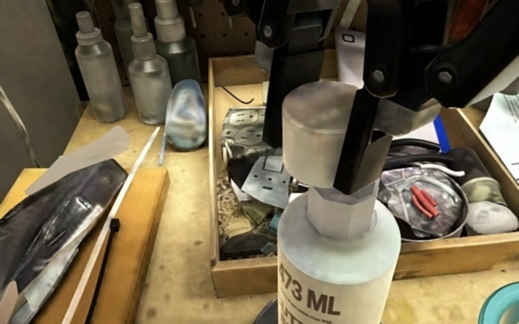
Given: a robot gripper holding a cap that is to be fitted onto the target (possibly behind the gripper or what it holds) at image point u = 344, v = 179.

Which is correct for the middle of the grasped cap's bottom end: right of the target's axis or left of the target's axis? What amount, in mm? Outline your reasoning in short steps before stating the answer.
Lower end at (325, 159), target at (344, 179)
Gap along the axis ≈ 4.1 mm
Pushed straight on, it lands at (324, 167)
Its miss has a component of 21.7 px left
Scale that way ≈ 2.64 px/mm
Offset = 21.7 / 2.64 = 8.2 mm
Answer: 8.2 mm left
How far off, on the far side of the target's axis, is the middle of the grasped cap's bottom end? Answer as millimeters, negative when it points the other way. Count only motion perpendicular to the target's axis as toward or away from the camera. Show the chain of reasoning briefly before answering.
Lower end at (325, 159), target at (344, 179)
Gap along the axis ≈ 4.1 mm
Pushed straight on, it lands at (324, 167)
Its miss has a component of 9.9 px away from the camera
Scale that way ≈ 1.74 px/mm
Offset = 9.9 / 1.74 = 5.7 mm
Answer: 5.7
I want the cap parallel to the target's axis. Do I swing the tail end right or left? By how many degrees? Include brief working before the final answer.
Lower end at (325, 159)
20 mm back along its center line: (327, 116)
If it were straight, that would be at (328, 116)
The difference has a component of 0.9 px left
At about 2.84 px/mm, that's 0.9 / 2.84 = 0.3 mm
Its tail end leans asin(0.3 / 20) = 1° that way, so its lower end points right
Answer: 1° right
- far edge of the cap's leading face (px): (328, 134)
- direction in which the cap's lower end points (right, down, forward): [0.05, 0.76, 0.65]
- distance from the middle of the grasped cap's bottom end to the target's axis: 10.0 mm
